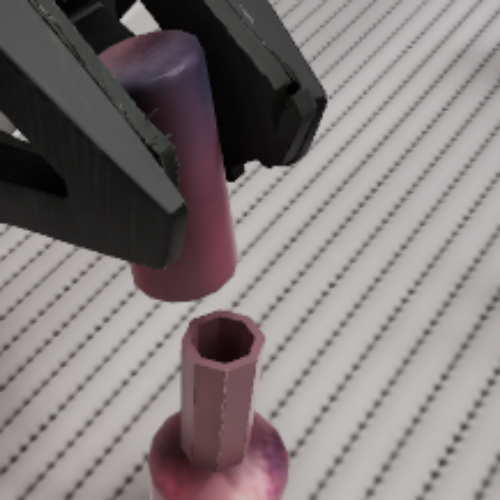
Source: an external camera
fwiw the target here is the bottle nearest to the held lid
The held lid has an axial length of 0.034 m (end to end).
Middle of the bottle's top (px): (222, 339)
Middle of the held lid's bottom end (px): (184, 269)
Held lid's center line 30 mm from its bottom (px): (145, 85)
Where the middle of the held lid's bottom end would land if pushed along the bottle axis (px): (184, 296)
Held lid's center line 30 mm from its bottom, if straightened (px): (185, 84)
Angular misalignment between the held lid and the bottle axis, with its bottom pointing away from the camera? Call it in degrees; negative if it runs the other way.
-2
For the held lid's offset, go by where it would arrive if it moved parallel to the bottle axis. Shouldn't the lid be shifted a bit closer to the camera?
Yes
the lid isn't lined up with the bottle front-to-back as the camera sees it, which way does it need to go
forward, toward the camera
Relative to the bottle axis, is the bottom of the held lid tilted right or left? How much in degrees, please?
Right, 9 degrees
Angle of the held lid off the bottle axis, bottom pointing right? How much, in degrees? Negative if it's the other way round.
9
